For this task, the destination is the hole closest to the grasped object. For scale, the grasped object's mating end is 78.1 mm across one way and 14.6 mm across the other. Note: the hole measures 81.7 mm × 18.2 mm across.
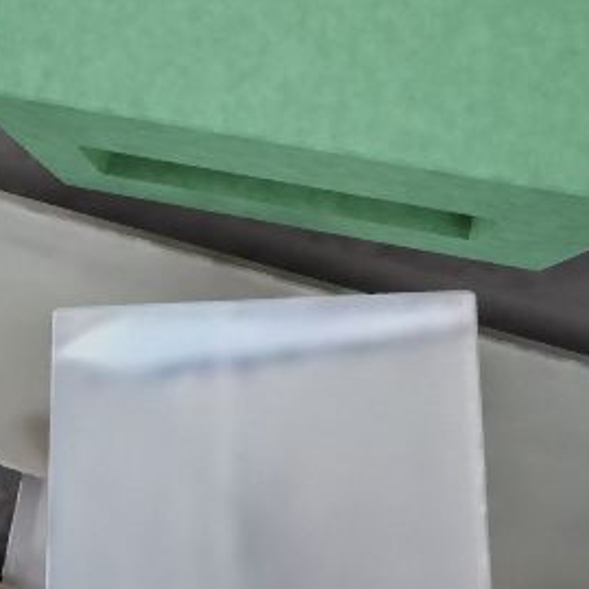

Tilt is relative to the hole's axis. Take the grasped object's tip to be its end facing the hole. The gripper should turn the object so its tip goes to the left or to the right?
So the tip goes to the right.

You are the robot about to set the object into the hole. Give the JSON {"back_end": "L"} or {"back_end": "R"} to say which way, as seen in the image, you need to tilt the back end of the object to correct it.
{"back_end": "L"}

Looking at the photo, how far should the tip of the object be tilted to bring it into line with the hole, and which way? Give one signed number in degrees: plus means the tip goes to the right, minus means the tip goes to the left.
13°
